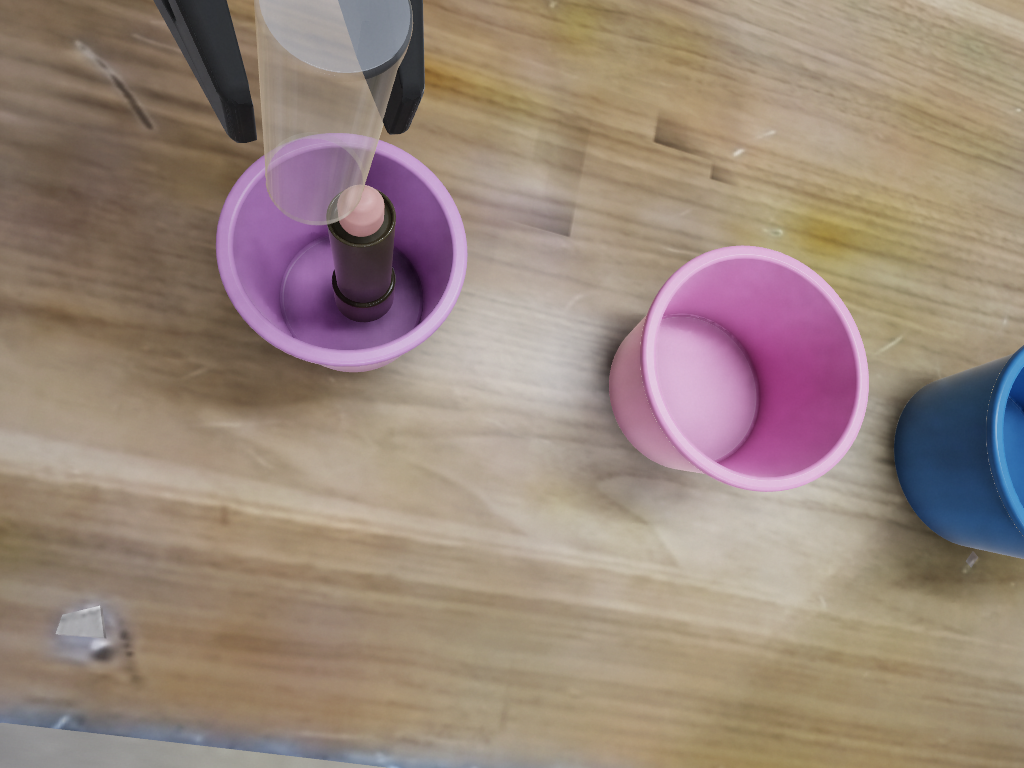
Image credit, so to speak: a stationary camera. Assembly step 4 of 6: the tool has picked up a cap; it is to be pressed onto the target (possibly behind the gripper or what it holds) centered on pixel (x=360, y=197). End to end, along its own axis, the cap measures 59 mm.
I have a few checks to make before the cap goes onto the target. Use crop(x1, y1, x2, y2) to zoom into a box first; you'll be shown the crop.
crop(170, 60, 400, 290)
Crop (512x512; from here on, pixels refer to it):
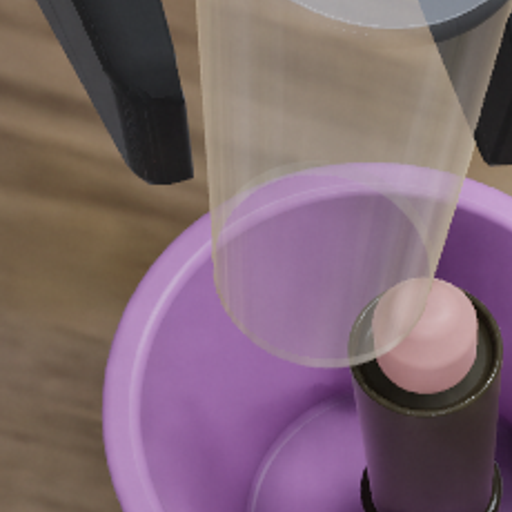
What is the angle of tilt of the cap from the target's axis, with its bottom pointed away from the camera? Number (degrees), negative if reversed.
7
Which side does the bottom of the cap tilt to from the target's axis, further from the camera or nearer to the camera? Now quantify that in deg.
7° further
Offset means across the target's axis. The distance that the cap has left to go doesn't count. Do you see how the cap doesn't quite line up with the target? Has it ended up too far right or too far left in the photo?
It's ended up too far left.
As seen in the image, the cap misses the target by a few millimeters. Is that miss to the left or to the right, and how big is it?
To the left, 9.0 mm
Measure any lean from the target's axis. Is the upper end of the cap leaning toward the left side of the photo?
No
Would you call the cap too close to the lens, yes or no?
No
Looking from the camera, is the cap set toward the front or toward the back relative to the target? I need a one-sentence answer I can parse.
It is set toward the back.
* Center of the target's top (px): [424, 305]
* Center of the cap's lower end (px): [324, 270]
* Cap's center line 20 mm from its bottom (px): [332, 181]
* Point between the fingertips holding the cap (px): [354, 136]
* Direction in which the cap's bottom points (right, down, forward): [-0.33, 0.07, 0.94]
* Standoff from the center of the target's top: 1.7 mm
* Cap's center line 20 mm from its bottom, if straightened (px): [300, 155]
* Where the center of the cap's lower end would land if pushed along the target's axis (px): [326, 279]
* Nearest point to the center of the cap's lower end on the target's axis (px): [423, 297]
